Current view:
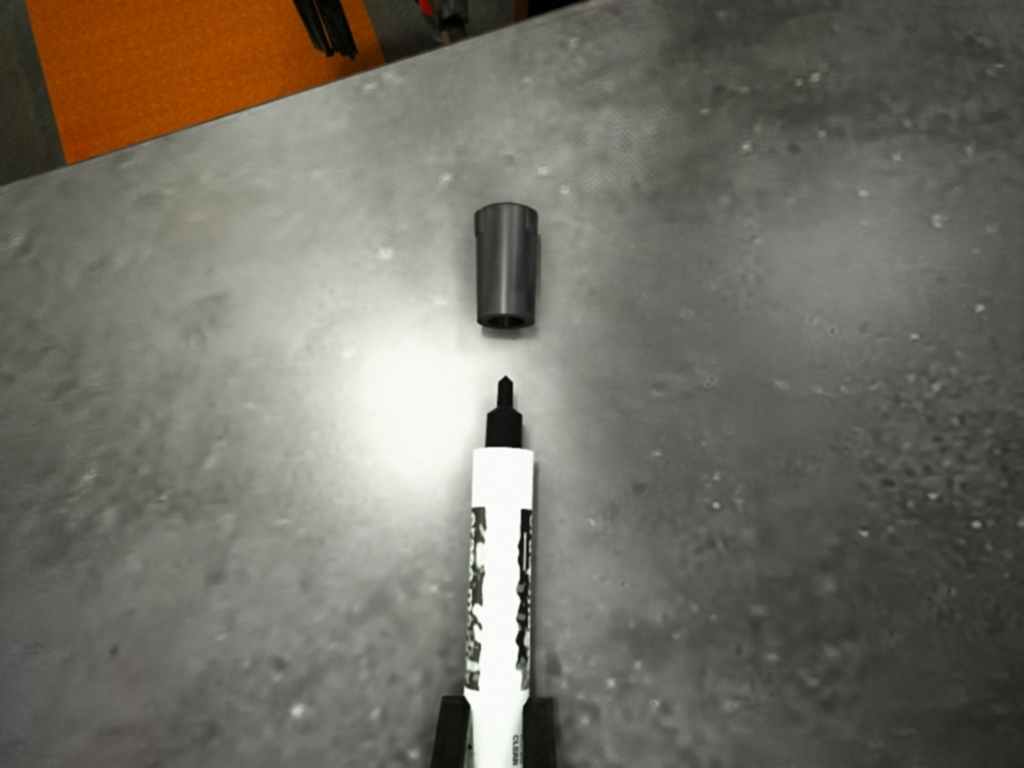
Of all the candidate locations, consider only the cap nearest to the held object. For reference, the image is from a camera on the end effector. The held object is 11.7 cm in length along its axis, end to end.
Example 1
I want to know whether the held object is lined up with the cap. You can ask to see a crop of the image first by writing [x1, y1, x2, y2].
[350, 260, 600, 510]
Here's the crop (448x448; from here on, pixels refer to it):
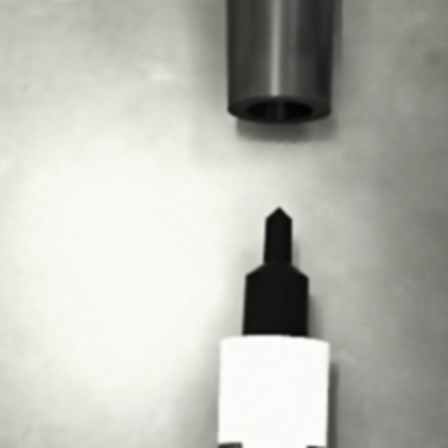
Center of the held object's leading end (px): [279, 206]
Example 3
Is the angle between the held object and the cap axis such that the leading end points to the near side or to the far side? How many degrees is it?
Far side, 3°
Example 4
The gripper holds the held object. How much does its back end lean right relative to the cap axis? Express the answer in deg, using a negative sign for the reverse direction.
-1
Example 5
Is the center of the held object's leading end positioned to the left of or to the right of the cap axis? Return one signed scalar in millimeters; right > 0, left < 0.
+0.1
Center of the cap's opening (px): [279, 110]
